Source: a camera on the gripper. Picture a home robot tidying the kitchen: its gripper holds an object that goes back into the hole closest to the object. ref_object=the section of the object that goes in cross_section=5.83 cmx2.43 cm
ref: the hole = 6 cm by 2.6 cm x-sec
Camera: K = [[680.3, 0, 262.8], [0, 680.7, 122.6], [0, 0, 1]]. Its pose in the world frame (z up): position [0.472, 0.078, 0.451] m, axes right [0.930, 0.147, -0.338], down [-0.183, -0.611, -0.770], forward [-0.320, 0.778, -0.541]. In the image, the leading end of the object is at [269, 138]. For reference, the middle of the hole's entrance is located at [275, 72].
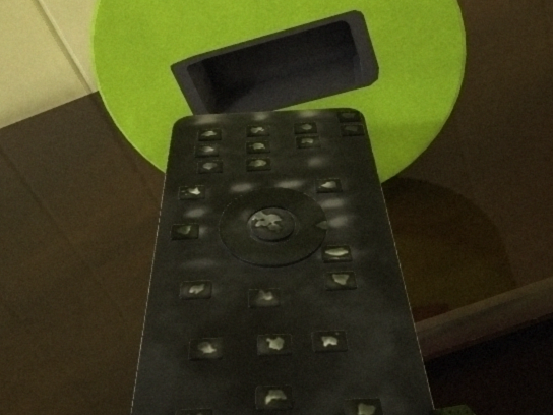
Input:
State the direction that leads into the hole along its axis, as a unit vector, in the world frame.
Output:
[-0.10, 1.00, 0.00]

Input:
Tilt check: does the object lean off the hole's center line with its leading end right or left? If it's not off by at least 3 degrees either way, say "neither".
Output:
Left

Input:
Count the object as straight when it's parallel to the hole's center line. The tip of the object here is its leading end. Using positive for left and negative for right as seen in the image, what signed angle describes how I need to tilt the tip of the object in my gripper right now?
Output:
-4°

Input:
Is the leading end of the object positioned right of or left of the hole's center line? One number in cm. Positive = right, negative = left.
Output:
-0.02

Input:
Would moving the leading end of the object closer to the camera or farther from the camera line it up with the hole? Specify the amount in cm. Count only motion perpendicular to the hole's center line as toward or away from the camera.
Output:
Closer, 0.15 cm

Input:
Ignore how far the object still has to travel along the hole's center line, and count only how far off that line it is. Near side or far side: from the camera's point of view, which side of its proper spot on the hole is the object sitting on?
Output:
Far side

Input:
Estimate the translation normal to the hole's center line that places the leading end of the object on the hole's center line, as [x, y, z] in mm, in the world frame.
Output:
[0.8, 0.1, 1.3]

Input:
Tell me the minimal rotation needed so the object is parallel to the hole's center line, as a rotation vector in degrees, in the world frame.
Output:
[-2, 0, -4]

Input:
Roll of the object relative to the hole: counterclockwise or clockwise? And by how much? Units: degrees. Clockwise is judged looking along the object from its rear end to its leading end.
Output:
Clockwise, 17 degrees

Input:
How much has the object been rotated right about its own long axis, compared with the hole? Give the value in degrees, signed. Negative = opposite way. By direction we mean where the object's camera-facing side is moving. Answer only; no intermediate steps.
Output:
17

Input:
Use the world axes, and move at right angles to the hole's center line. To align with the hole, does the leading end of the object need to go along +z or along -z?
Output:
+z
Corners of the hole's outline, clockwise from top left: [184, 64], [347, 18], [366, 80], [211, 120]
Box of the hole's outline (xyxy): [184, 18, 366, 120]
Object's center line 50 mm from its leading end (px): [274, 257]
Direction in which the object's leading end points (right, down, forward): [-0.02, -0.60, 0.80]
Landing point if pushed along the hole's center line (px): [274, 76]
